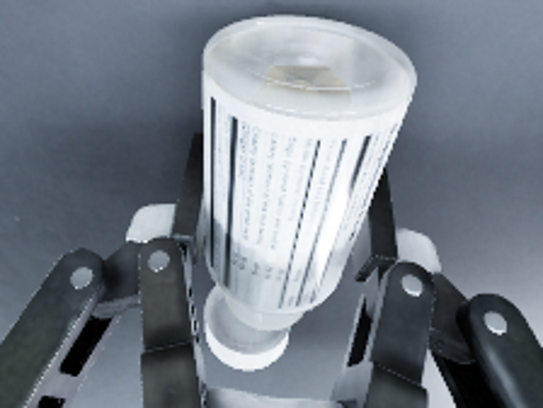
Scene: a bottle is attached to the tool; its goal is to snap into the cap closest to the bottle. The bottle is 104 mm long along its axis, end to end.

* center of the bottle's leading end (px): (266, 288)
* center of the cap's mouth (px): (248, 310)
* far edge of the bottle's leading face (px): (270, 254)
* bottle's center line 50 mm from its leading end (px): (280, 206)
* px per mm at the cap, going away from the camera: 2.0
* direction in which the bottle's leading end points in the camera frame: [-0.05, 0.77, 0.63]
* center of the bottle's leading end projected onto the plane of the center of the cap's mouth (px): (261, 318)

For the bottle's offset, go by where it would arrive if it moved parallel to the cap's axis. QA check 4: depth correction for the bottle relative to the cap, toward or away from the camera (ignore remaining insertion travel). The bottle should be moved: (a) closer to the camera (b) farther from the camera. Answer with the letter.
b

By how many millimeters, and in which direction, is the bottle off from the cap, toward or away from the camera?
3 mm toward the camera

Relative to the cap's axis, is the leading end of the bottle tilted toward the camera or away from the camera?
away
